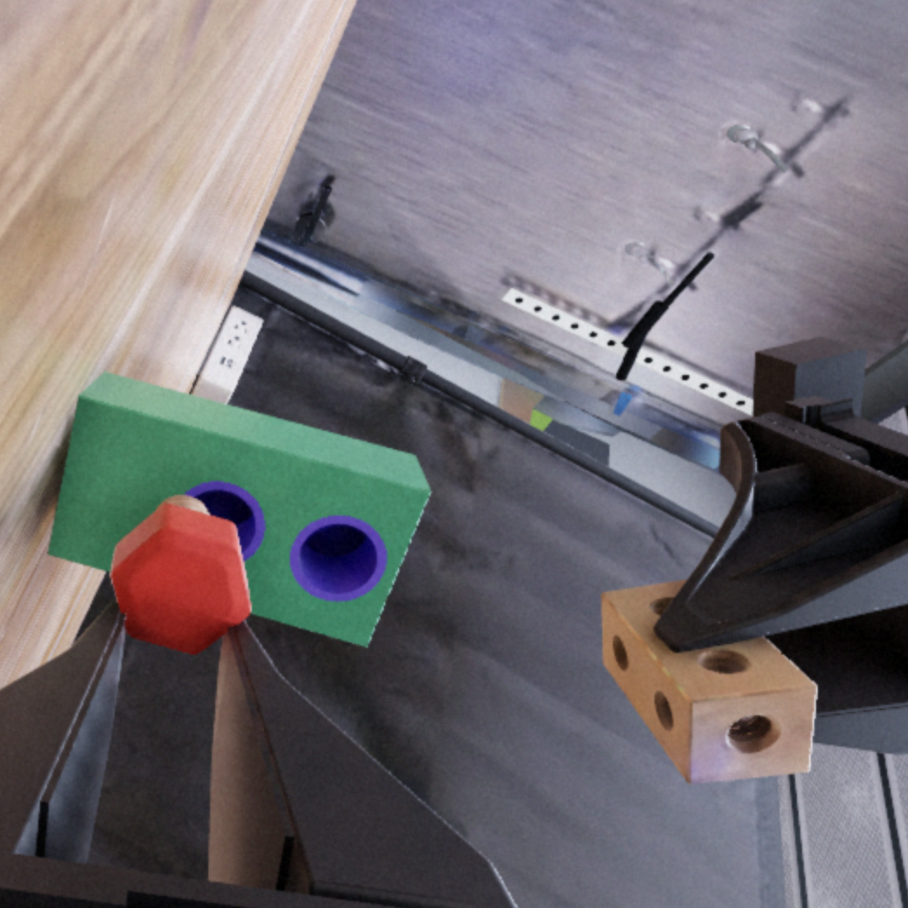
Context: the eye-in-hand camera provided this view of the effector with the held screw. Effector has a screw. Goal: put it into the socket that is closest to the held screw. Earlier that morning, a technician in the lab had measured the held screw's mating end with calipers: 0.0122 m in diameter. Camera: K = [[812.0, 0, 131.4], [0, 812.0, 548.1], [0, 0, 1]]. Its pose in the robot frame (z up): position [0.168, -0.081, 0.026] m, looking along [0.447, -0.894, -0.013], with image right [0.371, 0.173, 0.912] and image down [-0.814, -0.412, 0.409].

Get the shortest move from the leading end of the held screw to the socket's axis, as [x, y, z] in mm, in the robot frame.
[-0.4, -0.5, 8.1]

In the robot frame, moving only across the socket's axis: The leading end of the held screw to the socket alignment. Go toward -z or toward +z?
+z
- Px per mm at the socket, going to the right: 4.5
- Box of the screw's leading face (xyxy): [153, 493, 210, 545]
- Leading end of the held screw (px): [181, 519]
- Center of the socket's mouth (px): [217, 525]
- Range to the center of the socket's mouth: 18.2 cm

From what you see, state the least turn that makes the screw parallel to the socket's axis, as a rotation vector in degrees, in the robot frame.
[-5, -6, 1]

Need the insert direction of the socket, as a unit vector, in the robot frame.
[0.79, -0.61, 0.00]
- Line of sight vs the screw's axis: 23 degrees

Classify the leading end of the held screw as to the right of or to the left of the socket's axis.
Left
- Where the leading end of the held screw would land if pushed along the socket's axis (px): [185, 508]

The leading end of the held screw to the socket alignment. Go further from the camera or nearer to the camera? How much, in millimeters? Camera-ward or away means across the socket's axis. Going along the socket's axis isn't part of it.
Further, 1.7 mm

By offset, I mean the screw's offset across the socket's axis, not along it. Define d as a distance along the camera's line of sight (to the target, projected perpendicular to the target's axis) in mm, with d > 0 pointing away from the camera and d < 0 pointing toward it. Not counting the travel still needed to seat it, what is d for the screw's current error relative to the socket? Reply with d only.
-1.7
